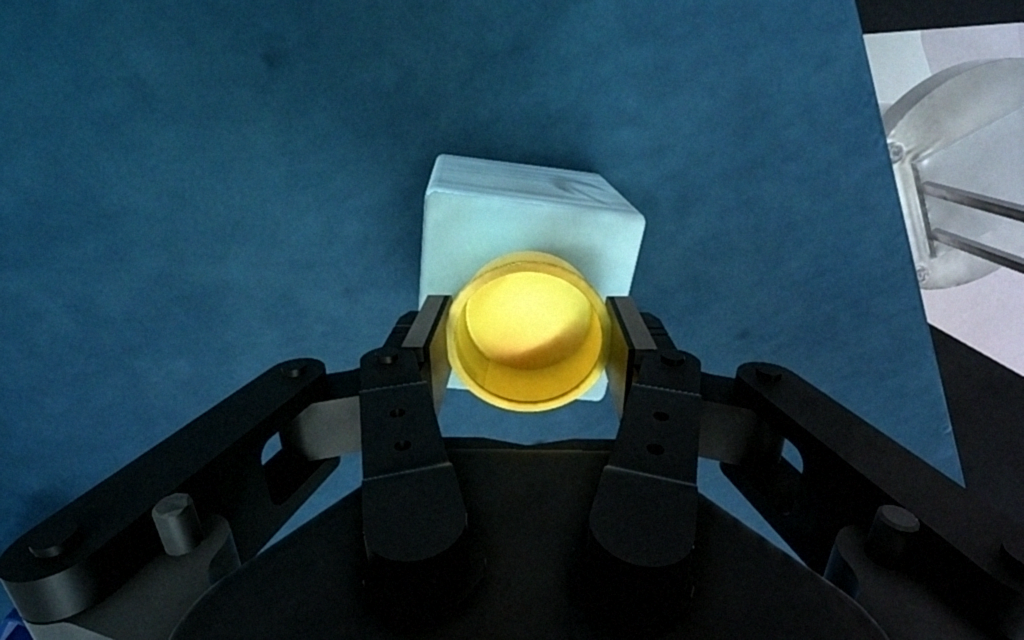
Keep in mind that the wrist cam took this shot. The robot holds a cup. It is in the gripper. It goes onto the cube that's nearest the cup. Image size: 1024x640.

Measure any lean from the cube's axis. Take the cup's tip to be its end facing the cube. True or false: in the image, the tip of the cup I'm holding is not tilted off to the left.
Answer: True
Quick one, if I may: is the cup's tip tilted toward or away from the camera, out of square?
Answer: Away
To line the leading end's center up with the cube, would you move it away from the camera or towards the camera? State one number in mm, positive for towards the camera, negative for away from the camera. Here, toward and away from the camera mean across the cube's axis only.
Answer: -3.3
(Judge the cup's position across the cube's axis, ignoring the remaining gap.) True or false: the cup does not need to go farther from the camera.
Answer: False
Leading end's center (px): [528, 314]
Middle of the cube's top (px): [524, 307]
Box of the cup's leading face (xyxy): [461, 250, 595, 371]
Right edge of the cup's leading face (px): [594, 301]
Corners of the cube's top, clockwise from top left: [426, 189], [649, 216], [603, 402], [413, 388]
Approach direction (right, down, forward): [-0.07, -0.43, 0.90]
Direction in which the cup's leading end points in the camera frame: [0.03, -0.43, 0.90]
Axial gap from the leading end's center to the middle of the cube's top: 11.9 mm
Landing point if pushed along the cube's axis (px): [524, 298]
